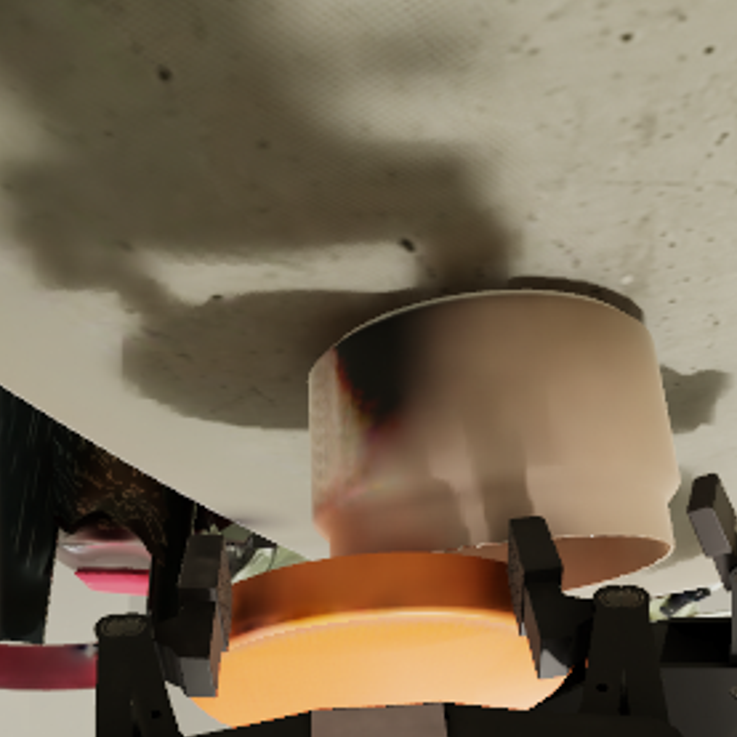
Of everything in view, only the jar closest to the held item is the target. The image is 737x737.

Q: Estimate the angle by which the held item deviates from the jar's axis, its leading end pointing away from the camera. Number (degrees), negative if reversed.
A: 16

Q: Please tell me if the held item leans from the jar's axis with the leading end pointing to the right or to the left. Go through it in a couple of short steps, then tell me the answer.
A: Leading end at [377, 639]
10 mm back along its center line: [380, 677]
If it were straight, that would be at [379, 679]
The difference has a component of 1.6 px to the right
At about 4.34 px/mm, that's 1.6 / 4.34 = 0.4 mm
Its tail end leans asin(0.4 / 10) = 2° that way, so its leading end points to the left
Answer: left

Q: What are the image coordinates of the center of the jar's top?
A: [503, 575]

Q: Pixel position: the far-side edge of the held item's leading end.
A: [392, 700]

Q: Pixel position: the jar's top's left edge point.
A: [330, 589]

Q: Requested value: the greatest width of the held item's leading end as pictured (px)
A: 382 px

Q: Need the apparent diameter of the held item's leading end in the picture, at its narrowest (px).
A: 148 px

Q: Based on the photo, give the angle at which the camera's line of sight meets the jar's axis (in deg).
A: 80°

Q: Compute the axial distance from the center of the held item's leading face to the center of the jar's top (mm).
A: 13.7 mm

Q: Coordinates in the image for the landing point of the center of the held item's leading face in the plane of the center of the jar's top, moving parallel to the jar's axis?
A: [374, 584]

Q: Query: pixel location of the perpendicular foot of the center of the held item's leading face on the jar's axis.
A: [508, 629]

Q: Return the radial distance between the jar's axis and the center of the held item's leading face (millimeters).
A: 31.2 mm
